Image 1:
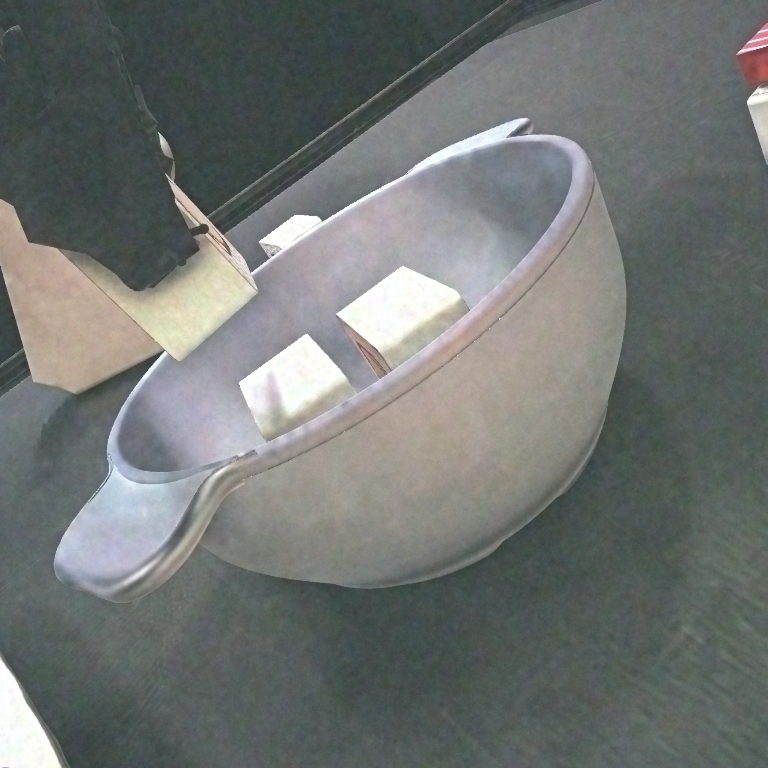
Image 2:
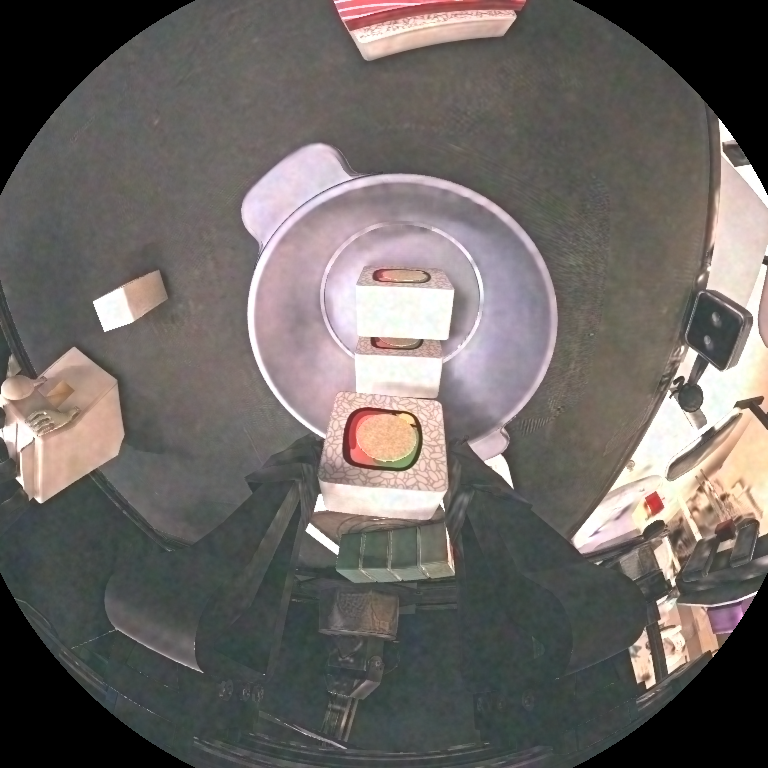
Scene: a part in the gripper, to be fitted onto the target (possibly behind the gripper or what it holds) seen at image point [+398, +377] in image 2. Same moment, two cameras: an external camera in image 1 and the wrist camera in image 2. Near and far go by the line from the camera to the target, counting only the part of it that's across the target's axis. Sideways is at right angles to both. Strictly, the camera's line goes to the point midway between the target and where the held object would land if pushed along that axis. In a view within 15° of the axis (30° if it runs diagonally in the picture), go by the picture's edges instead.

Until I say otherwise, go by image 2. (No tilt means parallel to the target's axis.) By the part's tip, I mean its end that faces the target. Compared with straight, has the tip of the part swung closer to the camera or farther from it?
closer
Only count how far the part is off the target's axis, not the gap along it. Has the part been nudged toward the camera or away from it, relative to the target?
Toward it
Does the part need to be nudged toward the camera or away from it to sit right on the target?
Away from it
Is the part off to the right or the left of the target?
It's off to the left.
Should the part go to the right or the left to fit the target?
It should go to the right.
